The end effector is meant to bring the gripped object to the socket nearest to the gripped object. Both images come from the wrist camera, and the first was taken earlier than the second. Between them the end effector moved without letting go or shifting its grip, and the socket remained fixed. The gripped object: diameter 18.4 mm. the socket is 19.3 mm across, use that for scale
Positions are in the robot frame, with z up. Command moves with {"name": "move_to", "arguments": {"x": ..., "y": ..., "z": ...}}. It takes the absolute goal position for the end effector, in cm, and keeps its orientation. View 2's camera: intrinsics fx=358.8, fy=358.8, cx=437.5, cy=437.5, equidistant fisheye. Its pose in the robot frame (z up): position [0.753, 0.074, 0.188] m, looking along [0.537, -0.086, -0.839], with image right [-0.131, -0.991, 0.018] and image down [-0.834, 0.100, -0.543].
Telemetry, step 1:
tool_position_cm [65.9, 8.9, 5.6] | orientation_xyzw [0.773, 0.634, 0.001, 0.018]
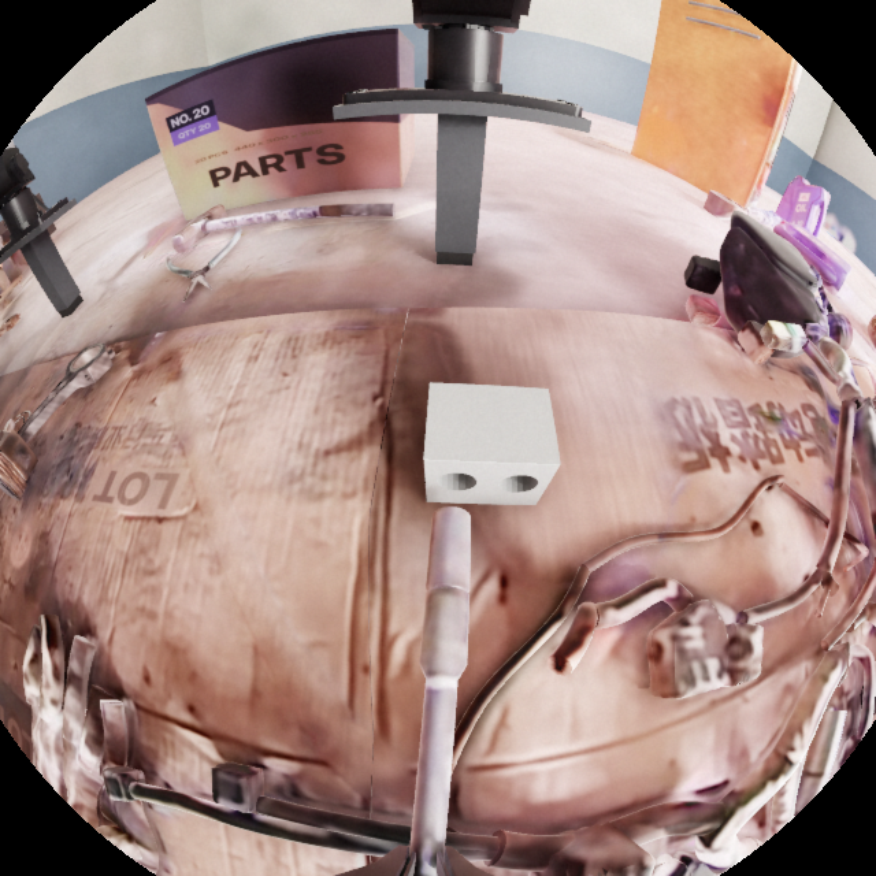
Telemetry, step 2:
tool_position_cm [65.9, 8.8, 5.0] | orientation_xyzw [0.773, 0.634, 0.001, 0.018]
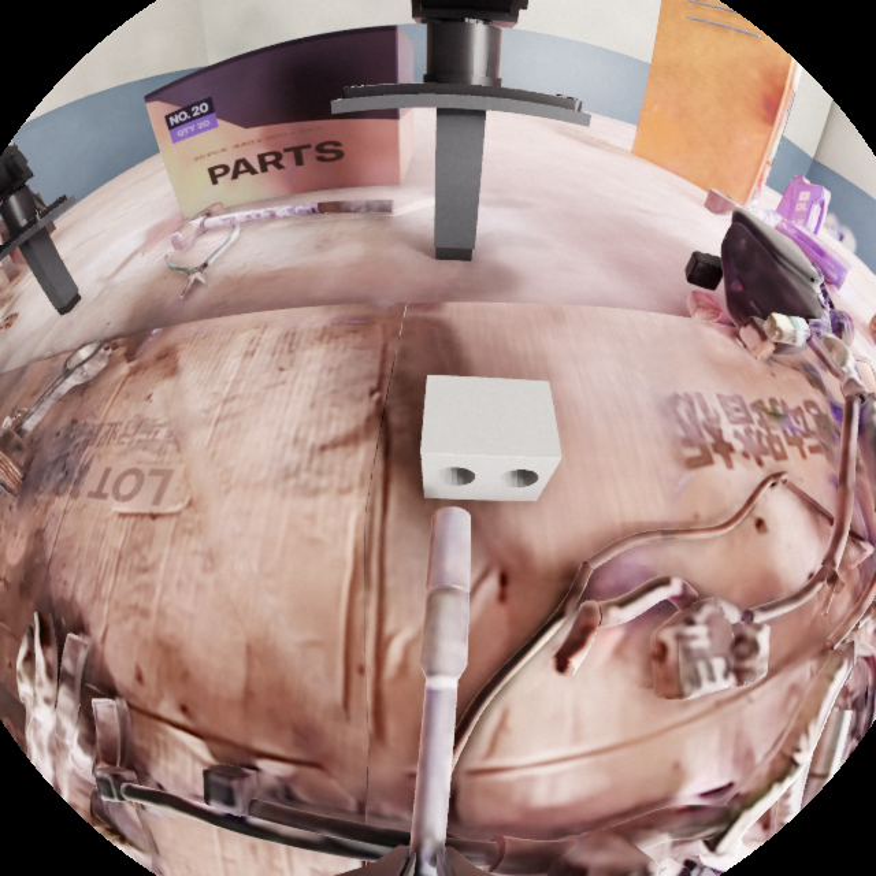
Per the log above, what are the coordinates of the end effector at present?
[65.9, 8.8, 5.0]
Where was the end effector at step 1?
[65.9, 8.9, 5.6]
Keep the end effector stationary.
{"name": "move_to", "arguments": {"x": 65.9, "y": 8.8, "z": 5.0}}
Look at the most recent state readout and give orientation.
[0.773, 0.634, 0.001, 0.018]
